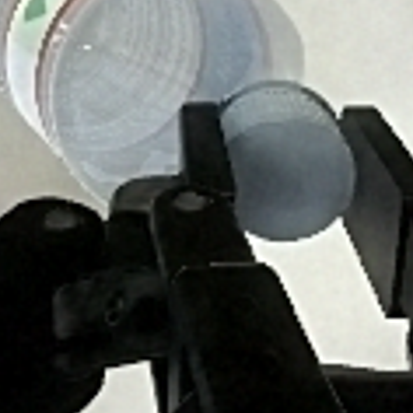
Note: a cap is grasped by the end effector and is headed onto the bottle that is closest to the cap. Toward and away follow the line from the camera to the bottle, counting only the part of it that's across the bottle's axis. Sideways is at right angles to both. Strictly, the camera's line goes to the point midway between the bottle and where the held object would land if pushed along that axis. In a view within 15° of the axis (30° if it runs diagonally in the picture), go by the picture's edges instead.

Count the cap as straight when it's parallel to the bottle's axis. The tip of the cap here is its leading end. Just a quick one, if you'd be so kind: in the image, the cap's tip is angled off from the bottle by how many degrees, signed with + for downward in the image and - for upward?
-17°
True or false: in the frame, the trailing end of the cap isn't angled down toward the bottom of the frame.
False
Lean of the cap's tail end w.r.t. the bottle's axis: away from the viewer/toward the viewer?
Toward
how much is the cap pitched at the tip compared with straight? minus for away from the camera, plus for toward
-15°
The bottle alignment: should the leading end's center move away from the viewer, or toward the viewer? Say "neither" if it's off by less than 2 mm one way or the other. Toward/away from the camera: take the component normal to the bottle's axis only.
neither
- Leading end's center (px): (271, 143)
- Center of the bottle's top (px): (250, 132)
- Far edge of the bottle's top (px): (292, 156)
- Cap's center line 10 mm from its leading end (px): (280, 165)
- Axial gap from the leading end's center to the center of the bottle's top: 8.4 mm
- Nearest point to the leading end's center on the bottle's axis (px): (270, 143)
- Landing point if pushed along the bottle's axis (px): (251, 131)
